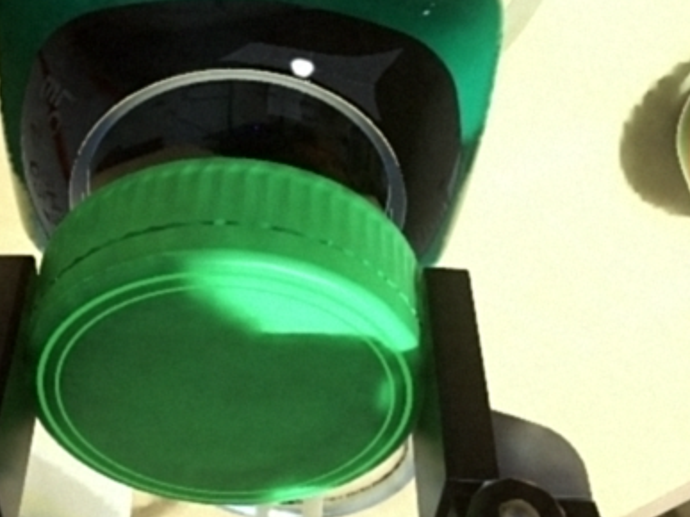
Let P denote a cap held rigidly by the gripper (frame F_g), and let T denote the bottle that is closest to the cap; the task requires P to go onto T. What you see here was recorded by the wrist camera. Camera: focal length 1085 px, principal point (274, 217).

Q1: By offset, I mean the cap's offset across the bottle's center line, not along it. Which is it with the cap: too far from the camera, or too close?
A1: Too far from the camera, 1 mm.
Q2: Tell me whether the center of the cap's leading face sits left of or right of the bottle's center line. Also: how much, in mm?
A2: 0 mm
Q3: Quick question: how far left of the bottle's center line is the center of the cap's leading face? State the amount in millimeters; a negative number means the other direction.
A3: 0
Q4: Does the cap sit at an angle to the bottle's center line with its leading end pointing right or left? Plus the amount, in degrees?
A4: 0°
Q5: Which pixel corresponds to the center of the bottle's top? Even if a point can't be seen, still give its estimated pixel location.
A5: (237, 215)
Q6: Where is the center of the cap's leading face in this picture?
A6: (231, 302)
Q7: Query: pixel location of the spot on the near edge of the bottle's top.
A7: (246, 77)
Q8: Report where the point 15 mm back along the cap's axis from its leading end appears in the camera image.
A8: (226, 379)
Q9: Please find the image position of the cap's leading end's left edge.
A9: (39, 290)
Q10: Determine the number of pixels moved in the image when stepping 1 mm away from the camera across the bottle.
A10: 4.4
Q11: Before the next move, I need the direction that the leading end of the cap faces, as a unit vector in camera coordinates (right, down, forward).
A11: [0.02, -0.69, 0.73]
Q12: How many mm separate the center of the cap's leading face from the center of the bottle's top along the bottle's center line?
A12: 19 mm
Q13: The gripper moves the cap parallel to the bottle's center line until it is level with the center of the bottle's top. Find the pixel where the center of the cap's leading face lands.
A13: (236, 219)
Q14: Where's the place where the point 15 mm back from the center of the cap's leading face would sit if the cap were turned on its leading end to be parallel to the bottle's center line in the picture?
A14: (226, 379)
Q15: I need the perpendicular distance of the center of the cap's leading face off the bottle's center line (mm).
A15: 1 mm
